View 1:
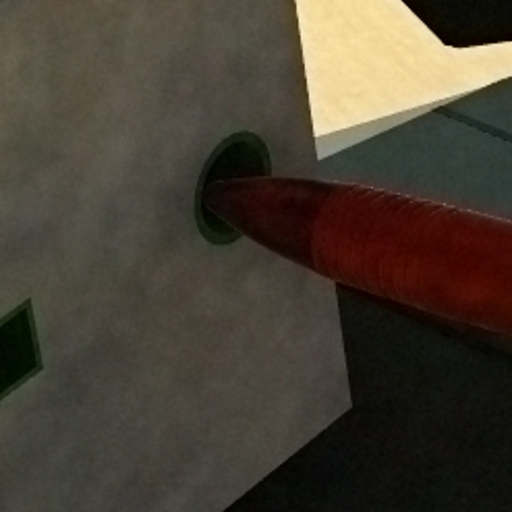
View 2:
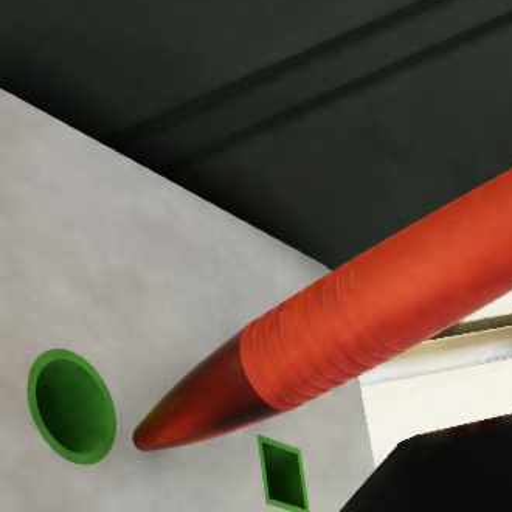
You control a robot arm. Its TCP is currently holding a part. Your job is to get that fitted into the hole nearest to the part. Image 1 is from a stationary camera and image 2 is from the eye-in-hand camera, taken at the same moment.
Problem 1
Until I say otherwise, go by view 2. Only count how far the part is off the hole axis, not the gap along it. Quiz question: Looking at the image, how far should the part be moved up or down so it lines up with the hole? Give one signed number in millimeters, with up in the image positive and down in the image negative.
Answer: +6.8 mm

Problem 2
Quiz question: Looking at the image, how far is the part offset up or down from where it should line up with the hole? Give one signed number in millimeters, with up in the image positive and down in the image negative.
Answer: -6.8 mm

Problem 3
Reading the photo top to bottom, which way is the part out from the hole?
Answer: Toward the bottom

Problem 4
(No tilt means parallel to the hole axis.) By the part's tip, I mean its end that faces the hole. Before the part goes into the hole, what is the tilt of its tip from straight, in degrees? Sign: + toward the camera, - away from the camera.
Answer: -3°

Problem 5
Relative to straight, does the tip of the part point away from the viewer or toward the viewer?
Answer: away

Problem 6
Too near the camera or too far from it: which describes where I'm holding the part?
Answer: Too far from it.

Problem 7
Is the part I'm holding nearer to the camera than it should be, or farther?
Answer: It's farther than it should be.

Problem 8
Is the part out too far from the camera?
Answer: Yes
